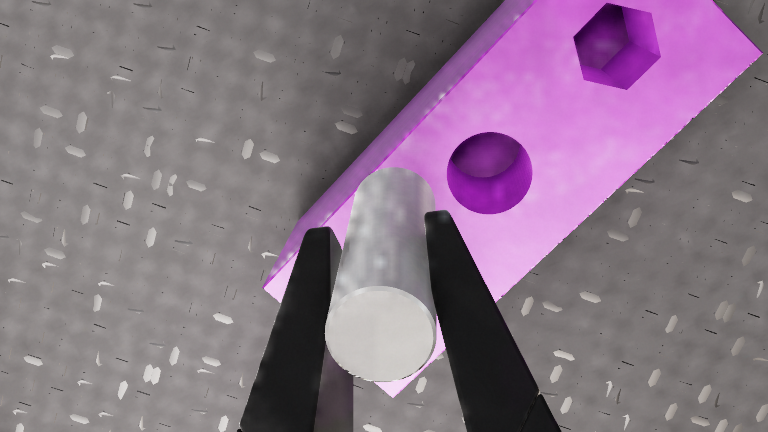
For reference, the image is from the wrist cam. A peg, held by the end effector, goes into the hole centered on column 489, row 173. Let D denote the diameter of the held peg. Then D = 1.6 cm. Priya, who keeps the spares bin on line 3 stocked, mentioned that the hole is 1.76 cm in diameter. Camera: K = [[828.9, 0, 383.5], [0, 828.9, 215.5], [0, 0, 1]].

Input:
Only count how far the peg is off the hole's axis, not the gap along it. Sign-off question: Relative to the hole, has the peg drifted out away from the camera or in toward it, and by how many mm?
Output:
Out away from the camera, 3.5 mm
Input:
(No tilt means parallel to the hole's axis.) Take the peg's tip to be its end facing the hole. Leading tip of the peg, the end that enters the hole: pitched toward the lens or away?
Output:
Toward the lens
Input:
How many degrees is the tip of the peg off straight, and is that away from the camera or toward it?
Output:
6°, toward the camera
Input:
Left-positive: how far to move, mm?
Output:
-19.0 mm
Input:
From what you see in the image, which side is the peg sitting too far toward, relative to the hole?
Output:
The left
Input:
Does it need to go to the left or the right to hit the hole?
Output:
right
